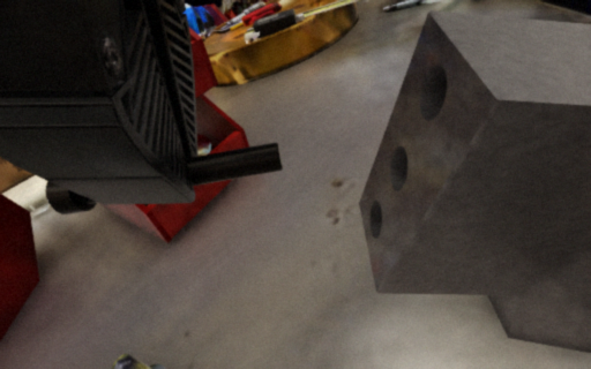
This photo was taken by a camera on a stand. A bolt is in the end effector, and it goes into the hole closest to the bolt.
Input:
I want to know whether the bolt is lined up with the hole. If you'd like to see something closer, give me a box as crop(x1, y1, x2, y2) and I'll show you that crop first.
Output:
crop(110, 0, 430, 320)
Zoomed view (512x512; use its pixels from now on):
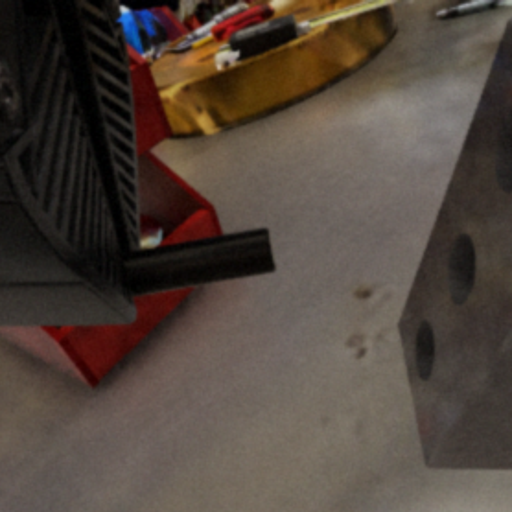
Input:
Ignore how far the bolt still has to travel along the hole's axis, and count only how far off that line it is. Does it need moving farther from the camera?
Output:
No.
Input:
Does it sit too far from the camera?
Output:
Yes.
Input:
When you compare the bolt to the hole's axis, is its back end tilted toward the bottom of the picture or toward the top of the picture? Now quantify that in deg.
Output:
Down, 13 degrees
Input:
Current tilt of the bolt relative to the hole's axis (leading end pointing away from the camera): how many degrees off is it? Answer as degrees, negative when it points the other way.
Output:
-7
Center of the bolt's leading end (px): (273, 249)
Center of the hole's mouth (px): (460, 269)
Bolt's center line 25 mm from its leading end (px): (142, 272)
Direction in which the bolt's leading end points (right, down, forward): [0.98, -0.17, -0.07]
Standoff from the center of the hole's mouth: 34.2 mm
